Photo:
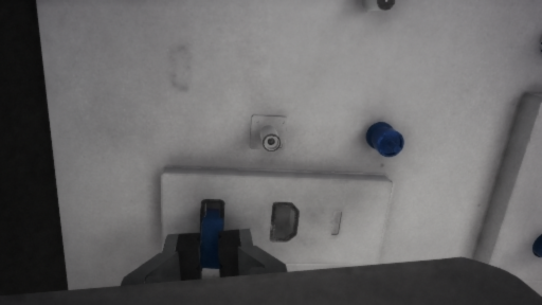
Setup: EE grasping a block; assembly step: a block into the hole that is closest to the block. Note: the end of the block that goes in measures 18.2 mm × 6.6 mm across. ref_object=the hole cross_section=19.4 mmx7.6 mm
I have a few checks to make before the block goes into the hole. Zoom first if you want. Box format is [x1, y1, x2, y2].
[150, 170, 260, 280]
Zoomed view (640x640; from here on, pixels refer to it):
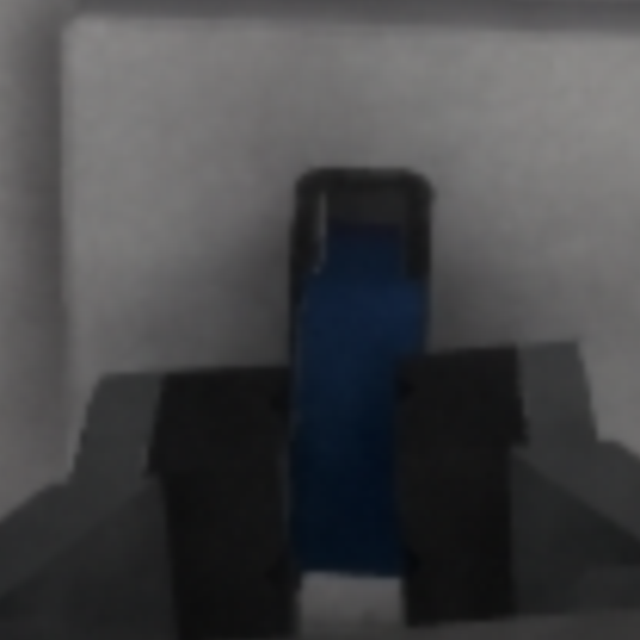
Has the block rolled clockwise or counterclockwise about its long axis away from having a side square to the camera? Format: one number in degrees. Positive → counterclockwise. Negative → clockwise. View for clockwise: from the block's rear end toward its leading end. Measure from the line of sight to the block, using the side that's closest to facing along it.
-5
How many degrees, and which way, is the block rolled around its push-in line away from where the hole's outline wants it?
5° clockwise.
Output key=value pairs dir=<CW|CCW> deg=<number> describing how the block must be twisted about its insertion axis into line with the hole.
dir=CCW deg=5
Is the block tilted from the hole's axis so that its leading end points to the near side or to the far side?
Near side
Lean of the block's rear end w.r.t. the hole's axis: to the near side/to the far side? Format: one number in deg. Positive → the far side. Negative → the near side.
5
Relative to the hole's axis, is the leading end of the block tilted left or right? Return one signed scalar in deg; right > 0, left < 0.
-2
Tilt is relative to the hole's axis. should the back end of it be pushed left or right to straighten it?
left
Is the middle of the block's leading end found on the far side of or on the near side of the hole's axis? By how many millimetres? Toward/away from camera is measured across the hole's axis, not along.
0 mm
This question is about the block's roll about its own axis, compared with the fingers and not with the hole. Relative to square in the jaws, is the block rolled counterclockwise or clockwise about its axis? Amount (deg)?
9° clockwise
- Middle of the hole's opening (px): [359, 294]
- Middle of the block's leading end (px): [352, 310]
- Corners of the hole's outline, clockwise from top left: [317, 192], [407, 194], [400, 393], [313, 392]
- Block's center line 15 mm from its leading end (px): [349, 422]
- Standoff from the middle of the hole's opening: 2 mm
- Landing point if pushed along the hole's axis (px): [353, 296]
